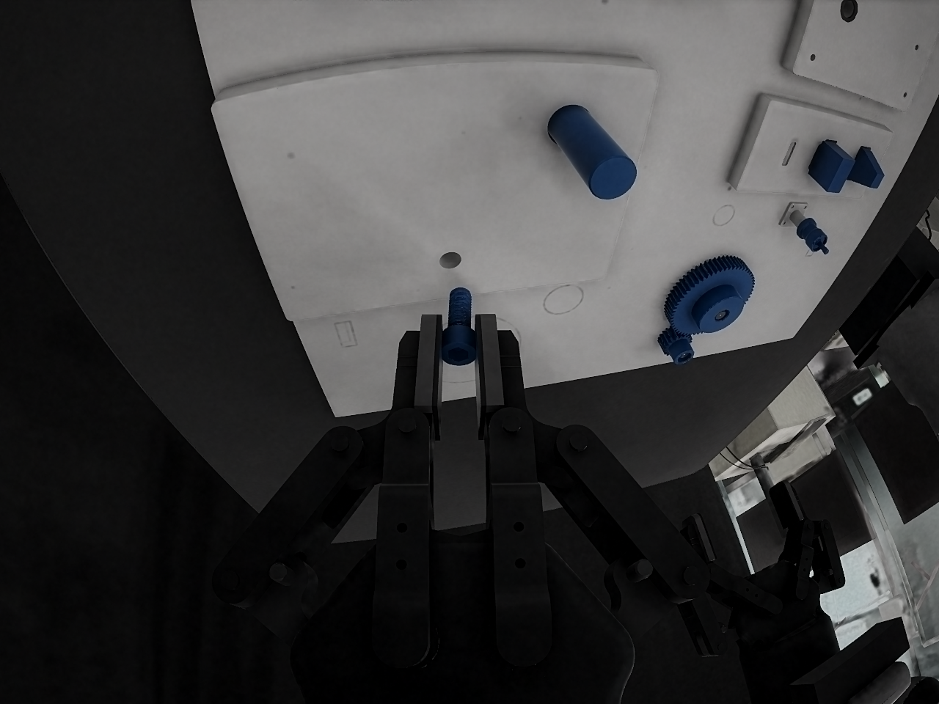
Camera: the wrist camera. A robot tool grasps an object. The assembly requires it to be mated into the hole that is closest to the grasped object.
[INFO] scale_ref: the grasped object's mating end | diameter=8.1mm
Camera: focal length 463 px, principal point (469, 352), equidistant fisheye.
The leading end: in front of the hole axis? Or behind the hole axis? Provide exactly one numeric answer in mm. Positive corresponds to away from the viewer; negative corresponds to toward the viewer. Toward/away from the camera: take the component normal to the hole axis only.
-4.2
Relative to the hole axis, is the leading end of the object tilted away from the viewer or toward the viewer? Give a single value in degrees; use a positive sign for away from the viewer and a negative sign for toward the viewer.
4
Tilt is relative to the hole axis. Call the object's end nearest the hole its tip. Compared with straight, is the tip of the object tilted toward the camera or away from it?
The tip is tilted 4° away from the camera.
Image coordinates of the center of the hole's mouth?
(450, 260)
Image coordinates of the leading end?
(460, 295)
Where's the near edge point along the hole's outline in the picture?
(448, 252)
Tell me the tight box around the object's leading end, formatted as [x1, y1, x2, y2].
[449, 287, 471, 303]
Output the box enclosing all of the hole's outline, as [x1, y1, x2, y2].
[439, 252, 460, 268]
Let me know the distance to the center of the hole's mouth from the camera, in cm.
19.3 cm
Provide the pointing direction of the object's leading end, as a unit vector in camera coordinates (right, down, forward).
[0.01, -0.78, 0.62]
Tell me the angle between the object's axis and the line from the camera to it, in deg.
45°
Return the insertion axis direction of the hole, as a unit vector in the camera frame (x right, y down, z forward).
[-0.19, -0.79, 0.59]
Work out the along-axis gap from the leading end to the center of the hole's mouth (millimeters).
24.4 mm
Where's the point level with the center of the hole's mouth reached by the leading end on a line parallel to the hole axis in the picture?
(449, 253)
